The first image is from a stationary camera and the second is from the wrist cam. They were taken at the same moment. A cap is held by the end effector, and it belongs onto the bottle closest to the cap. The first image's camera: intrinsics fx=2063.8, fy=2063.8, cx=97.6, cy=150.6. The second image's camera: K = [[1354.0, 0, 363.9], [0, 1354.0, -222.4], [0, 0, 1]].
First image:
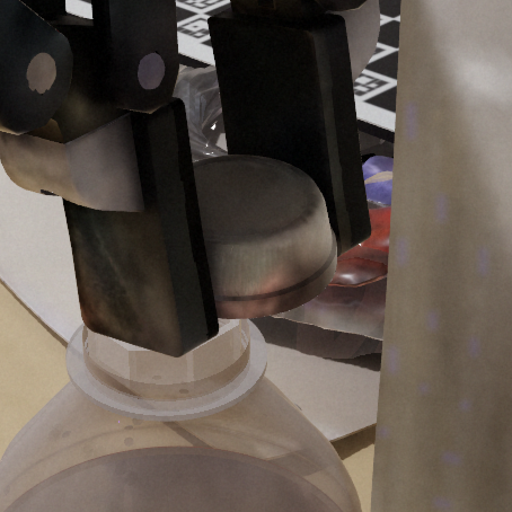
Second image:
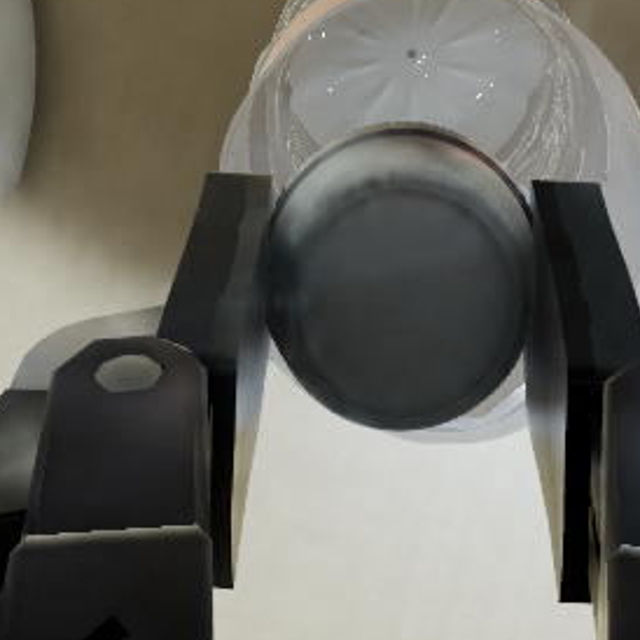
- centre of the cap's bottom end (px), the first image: [237, 262]
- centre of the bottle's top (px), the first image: [165, 304]
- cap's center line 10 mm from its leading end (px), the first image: [235, 204]
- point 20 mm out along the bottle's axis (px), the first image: [161, 193]
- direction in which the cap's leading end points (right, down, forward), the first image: [0.06, 0.87, 0.50]
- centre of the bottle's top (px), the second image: [452, 323]
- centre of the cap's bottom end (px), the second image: [400, 263]
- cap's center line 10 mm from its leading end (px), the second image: [402, 297]
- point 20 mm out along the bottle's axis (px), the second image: [465, 396]
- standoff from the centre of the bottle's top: 8.7 mm
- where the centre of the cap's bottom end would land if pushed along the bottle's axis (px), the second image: [398, 238]
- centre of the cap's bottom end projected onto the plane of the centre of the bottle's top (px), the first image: [237, 310]

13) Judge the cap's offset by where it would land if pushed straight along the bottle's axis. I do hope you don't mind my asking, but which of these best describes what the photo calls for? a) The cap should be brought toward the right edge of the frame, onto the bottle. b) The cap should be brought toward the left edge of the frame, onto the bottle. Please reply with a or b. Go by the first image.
b

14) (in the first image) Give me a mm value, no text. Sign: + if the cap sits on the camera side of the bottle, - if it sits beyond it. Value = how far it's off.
1.7

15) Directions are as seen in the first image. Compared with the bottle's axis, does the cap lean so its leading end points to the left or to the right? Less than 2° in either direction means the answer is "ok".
ok
